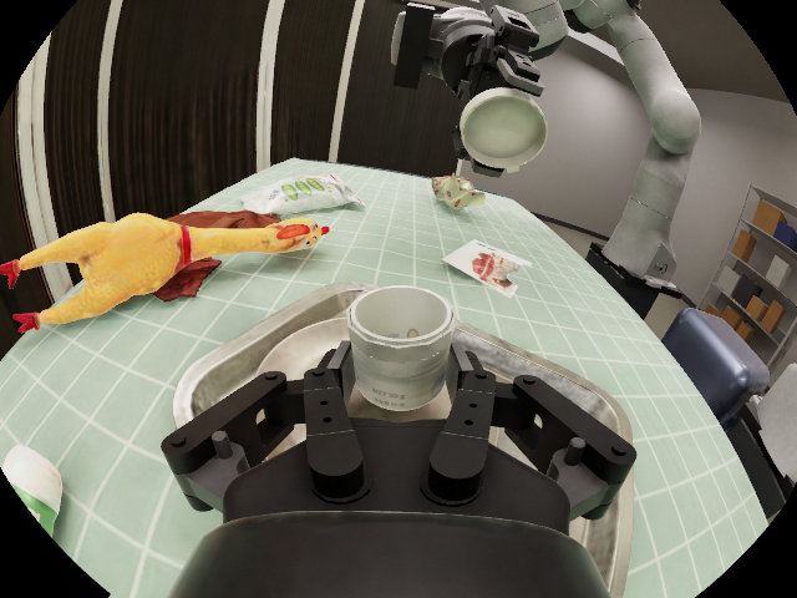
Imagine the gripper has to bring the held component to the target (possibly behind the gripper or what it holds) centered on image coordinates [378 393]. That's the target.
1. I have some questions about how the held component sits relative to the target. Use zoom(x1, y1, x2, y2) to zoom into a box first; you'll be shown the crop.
zoom(170, 138, 630, 598)
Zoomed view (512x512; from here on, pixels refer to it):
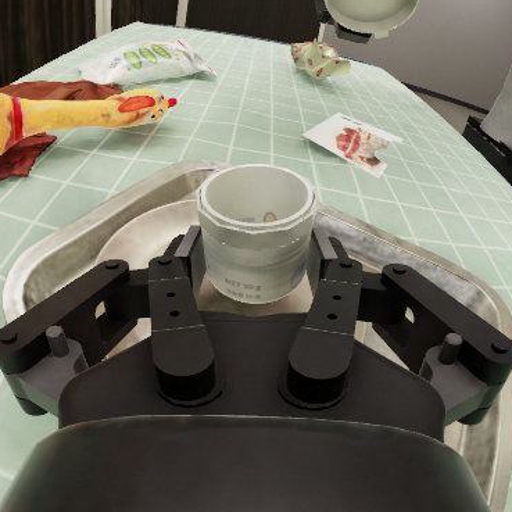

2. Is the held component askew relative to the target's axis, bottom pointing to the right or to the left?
Right

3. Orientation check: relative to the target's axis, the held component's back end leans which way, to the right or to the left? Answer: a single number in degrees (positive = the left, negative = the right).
10

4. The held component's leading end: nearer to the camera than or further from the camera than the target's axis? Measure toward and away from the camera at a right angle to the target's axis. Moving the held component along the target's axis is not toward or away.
Further
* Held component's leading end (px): (256, 269)
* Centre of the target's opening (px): (232, 284)
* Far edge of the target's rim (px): (253, 204)
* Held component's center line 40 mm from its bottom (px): (256, 202)
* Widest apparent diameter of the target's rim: 275 px
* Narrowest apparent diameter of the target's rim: 216 px
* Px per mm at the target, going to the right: 2.1
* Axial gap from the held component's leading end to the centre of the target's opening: 6 mm
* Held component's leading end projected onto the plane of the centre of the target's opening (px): (254, 276)
